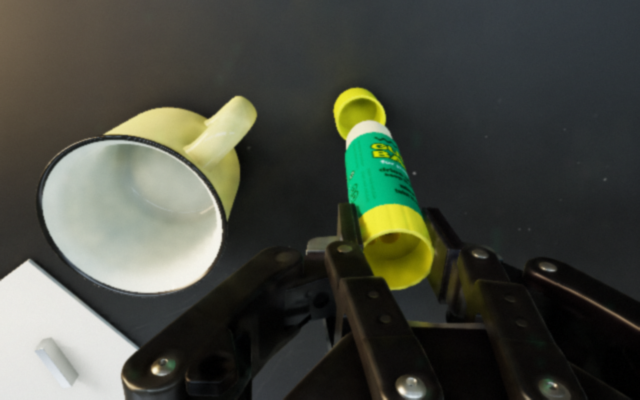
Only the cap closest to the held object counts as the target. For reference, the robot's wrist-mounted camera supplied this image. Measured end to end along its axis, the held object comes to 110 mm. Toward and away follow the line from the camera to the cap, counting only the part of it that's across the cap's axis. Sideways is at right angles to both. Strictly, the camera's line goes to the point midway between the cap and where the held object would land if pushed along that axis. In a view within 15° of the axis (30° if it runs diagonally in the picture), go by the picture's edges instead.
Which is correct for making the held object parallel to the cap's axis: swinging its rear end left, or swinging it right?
Right

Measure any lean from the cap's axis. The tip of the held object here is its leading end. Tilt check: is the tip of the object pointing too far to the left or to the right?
right

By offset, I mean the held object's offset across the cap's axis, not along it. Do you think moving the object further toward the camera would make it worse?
No

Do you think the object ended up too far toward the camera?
No

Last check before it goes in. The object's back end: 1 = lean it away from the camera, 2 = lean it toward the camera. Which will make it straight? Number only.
2
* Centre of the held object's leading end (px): (368, 139)
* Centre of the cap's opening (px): (360, 120)
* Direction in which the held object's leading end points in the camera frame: [0.01, -0.53, 0.85]
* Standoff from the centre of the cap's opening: 12 mm
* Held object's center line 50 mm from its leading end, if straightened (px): (382, 169)
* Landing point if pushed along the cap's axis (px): (365, 134)
